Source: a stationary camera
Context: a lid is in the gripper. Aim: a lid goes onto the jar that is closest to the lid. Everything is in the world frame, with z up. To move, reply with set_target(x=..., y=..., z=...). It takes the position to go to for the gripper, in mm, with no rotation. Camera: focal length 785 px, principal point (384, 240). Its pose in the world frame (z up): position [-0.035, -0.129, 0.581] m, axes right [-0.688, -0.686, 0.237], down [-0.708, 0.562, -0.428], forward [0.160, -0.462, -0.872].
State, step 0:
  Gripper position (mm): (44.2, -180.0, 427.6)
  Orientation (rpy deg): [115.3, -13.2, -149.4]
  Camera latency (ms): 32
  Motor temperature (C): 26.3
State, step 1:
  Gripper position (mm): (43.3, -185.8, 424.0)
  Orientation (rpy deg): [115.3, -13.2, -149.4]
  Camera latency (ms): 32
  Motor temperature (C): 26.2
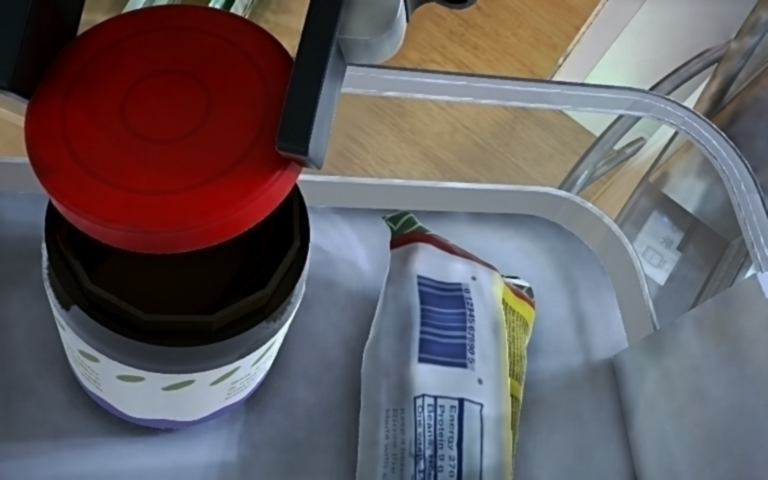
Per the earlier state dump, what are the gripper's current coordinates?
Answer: (43.3, -185.8, 424.0)
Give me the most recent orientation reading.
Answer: [115.3, -13.2, -149.4]
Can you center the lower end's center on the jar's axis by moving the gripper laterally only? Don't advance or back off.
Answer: set_target(x=29.7, y=-177.1, z=424.0)
